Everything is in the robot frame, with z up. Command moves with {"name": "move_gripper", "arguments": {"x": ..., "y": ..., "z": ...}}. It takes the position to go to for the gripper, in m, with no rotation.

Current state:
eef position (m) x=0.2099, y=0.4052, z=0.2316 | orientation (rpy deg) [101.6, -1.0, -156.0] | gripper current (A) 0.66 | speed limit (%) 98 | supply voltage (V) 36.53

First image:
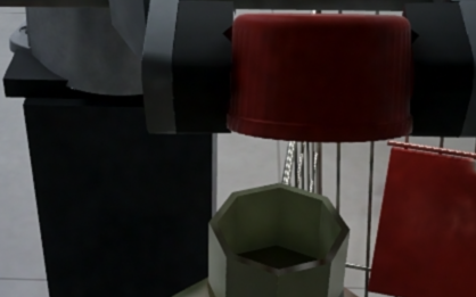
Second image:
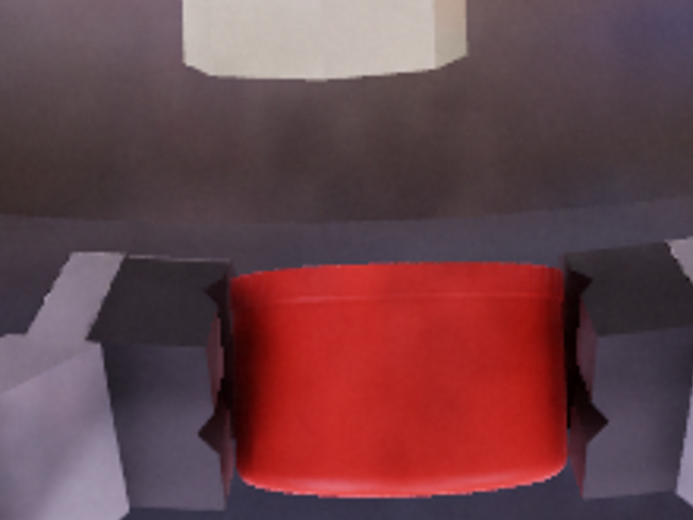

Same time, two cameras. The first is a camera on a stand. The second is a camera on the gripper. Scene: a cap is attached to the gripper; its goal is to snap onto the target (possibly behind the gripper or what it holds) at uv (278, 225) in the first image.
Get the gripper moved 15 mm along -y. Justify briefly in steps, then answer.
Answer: Now at x=0.2099, y=0.4052, z=0.2316
Move by x=0.0000, y=-0.0150, z=0.0000
x: 0.2099 + 0.0000 = 0.2099
y: 0.4052 - 0.0150 = 0.3902
z: 0.2316 + 0.0000 = 0.2316
Answer: {"name": "move_gripper", "arguments": {"x": 0.2099, "y": 0.3902, "z": 0.2316}}
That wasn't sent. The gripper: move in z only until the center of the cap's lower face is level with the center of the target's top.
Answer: {"name": "move_gripper", "arguments": {"x": 0.2099, "y": 0.4052, "z": 0.2102}}
